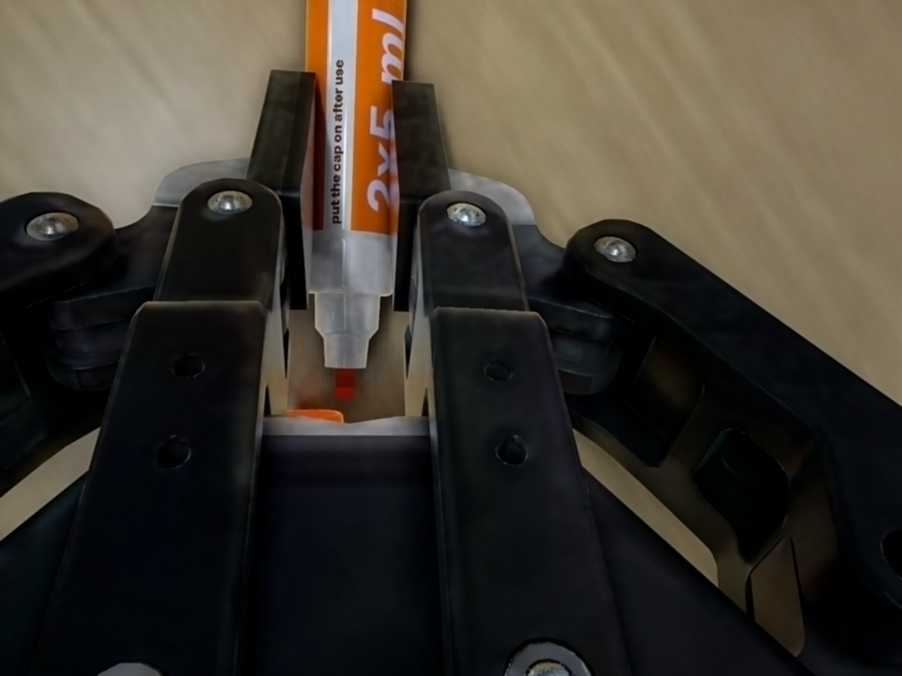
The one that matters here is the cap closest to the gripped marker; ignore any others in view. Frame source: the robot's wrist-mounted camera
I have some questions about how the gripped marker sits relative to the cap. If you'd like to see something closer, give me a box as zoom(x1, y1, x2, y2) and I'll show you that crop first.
zoom(220, 230, 520, 530)
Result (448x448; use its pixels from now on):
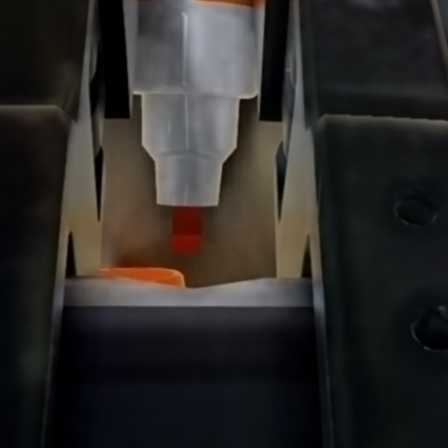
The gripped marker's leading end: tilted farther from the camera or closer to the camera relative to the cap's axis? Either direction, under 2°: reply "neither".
neither
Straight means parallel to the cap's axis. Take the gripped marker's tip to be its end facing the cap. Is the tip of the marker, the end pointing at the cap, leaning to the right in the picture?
No
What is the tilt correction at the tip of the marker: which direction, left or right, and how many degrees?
Right, 3°
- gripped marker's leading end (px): (185,252)
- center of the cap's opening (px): (119,275)
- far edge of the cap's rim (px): (121,269)
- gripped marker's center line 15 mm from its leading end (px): (189,129)
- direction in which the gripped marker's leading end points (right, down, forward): [-0.04, 1.00, 0.02]
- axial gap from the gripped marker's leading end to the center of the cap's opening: 2.3 mm
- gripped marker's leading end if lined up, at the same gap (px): (119,256)
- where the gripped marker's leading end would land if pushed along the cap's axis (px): (186,271)
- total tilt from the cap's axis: 3°
